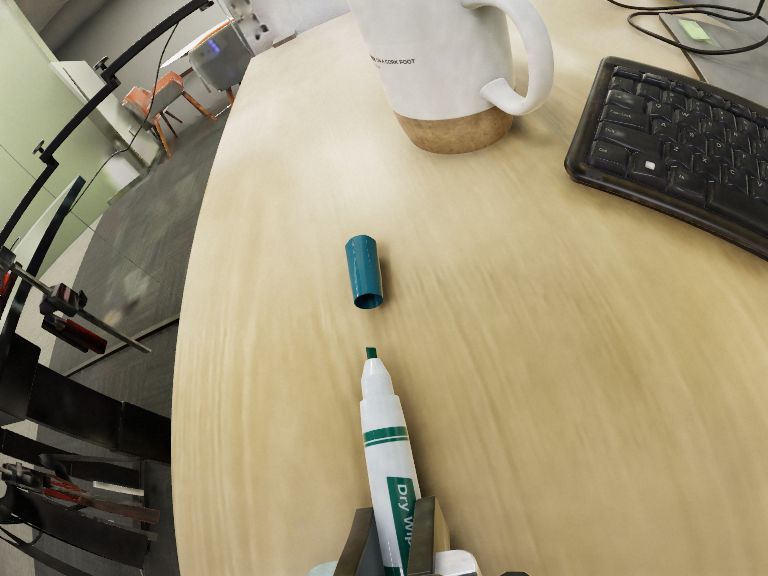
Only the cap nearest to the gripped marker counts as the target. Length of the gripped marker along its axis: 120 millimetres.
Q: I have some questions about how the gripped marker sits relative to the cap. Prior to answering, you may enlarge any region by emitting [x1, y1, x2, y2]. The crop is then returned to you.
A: [280, 220, 470, 410]
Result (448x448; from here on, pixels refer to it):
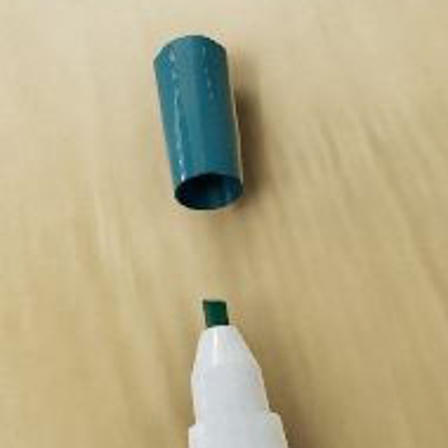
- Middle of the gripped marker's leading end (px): (211, 295)
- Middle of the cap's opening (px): (208, 191)
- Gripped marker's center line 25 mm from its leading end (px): (233, 429)
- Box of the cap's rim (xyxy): [176, 173, 241, 209]
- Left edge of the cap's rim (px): (176, 196)
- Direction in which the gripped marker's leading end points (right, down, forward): [-0.16, -0.83, 0.53]
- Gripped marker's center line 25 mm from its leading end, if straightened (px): (229, 427)
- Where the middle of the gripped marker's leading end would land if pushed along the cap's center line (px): (196, 182)
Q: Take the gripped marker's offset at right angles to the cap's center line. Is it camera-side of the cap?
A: Yes.
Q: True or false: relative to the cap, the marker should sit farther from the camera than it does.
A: True
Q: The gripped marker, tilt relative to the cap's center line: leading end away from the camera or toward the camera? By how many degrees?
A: Toward, 3°
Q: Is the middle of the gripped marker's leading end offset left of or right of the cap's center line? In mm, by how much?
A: Left, 2.2 mm
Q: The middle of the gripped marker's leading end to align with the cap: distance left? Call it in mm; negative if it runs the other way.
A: -2.2
